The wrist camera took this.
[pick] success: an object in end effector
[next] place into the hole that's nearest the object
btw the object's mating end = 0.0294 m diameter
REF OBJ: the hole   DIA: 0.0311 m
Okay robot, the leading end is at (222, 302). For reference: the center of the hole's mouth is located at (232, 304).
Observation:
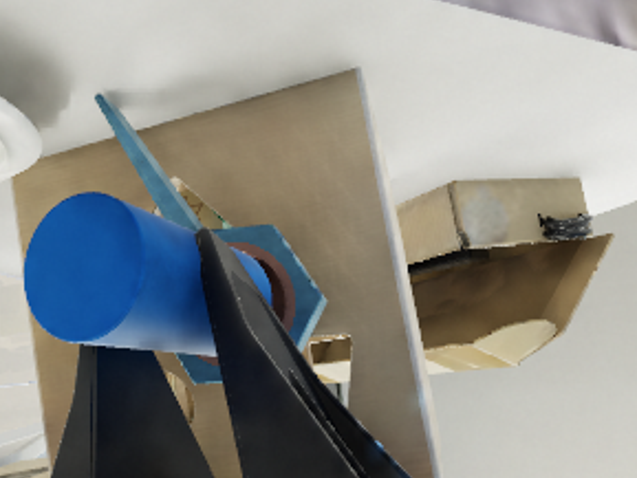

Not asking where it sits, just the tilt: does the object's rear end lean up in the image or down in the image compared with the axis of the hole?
Up

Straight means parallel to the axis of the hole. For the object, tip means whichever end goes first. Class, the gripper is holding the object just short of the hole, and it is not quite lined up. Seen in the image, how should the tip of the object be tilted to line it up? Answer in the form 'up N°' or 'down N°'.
up 4°

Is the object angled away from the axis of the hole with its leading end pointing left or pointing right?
Right

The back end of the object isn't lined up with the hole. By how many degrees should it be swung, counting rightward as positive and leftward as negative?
+13°

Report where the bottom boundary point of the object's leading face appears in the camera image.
(220, 356)

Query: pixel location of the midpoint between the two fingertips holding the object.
(161, 266)

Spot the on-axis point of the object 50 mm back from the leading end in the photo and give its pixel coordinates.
(111, 273)

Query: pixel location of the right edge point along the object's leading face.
(272, 300)

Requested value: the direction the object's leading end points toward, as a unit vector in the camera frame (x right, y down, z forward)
[0.45, 0.12, 0.88]

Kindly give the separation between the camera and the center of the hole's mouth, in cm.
18.9 cm

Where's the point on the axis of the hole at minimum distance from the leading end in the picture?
(222, 302)

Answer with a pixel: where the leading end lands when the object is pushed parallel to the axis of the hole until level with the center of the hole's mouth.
(232, 304)
